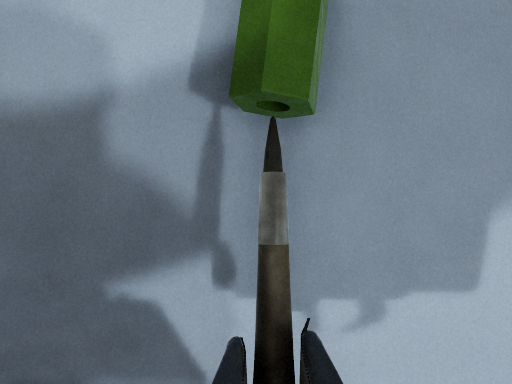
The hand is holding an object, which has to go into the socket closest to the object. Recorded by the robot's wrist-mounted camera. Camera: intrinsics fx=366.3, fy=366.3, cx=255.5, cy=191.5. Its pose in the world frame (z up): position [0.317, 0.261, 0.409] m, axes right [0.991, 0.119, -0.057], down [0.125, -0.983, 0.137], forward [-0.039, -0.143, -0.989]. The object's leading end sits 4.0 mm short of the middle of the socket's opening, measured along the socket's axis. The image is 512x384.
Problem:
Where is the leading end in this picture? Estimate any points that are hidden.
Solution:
[272, 115]

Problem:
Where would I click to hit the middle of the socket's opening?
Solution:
[272, 106]

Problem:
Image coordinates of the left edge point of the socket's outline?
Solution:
[255, 104]

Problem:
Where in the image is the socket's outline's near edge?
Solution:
[273, 101]

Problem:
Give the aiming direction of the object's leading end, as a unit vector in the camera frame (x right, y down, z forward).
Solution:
[0.00, -1.00, 0.08]

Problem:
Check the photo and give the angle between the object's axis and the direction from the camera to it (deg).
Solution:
74 deg

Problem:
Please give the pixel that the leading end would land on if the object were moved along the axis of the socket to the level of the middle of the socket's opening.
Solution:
[274, 102]

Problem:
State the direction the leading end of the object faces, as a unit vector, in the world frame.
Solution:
[-0.13, 0.97, -0.21]

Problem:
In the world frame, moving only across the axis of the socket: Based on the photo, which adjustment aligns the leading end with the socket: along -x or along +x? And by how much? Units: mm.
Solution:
-x, 0.4 mm

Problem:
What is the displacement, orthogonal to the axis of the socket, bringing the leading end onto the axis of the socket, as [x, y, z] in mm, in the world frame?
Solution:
[-0.4, -0.9, -4.2]

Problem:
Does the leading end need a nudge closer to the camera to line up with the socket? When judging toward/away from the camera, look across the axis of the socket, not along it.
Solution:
No

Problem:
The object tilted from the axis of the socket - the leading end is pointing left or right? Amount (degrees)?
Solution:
Left, 7 deg

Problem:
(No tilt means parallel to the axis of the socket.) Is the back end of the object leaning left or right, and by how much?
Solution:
Right, 7°

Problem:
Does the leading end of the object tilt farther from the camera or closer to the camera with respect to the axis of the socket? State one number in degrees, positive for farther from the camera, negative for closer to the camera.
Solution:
1

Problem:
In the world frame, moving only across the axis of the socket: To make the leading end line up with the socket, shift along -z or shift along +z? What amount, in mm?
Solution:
-z, 4.2 mm
